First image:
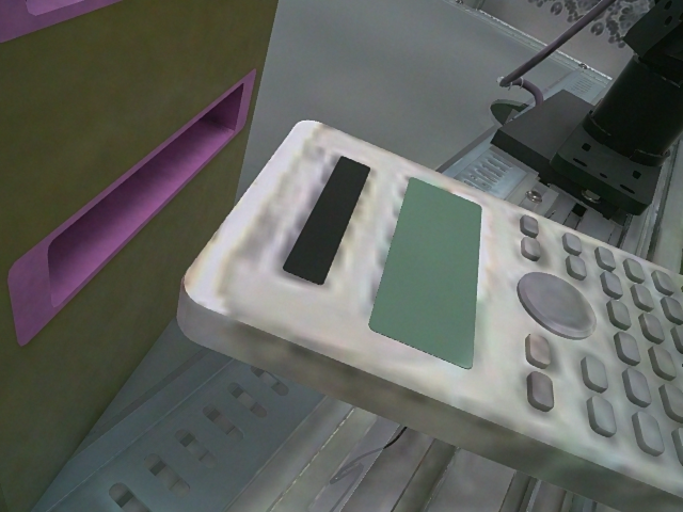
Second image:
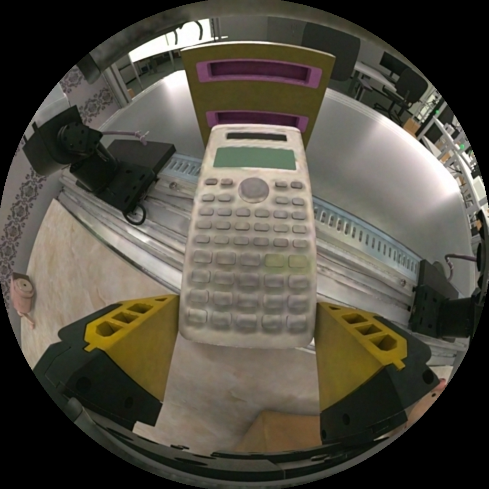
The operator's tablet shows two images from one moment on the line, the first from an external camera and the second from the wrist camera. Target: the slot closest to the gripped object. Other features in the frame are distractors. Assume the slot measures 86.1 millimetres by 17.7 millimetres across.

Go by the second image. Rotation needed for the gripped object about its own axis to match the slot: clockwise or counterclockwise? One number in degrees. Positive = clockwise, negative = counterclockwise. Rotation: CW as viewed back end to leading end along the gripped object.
1
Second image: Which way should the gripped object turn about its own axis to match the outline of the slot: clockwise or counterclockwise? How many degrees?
1 degree clockwise
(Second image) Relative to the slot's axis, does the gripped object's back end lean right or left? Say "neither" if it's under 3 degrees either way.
neither
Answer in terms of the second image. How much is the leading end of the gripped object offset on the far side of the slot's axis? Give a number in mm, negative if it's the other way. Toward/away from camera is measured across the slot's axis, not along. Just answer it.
-1.6
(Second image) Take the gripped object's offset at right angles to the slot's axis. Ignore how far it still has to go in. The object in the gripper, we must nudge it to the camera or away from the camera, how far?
Away from the camera, 1.6 mm.
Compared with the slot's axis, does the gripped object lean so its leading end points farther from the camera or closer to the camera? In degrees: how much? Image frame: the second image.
0 degrees
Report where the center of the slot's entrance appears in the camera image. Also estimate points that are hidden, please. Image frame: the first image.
[169, 171]
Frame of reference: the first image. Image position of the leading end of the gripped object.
[247, 199]
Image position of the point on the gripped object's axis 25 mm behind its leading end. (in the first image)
[342, 238]
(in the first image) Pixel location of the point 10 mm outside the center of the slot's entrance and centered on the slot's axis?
[207, 187]
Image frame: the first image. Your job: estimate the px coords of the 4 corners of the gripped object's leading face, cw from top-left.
[299, 116], [289, 150], [169, 322], [174, 282]
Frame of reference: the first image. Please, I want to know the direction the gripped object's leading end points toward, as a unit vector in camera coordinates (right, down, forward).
[-0.92, -0.38, -0.01]
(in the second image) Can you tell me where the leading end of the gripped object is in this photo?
[256, 128]
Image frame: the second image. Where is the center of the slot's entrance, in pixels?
[257, 119]
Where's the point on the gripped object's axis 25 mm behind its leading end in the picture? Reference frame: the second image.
[255, 144]
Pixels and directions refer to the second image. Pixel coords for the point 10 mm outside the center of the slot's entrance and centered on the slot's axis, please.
[256, 124]
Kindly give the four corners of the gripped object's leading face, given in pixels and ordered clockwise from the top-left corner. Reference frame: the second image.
[215, 124], [296, 126], [294, 136], [217, 133]
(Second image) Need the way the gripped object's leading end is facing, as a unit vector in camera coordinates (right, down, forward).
[0.06, -0.96, 0.28]
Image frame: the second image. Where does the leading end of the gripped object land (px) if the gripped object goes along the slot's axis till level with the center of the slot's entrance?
[256, 118]
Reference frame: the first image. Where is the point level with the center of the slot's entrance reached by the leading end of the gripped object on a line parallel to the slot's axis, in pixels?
[169, 166]
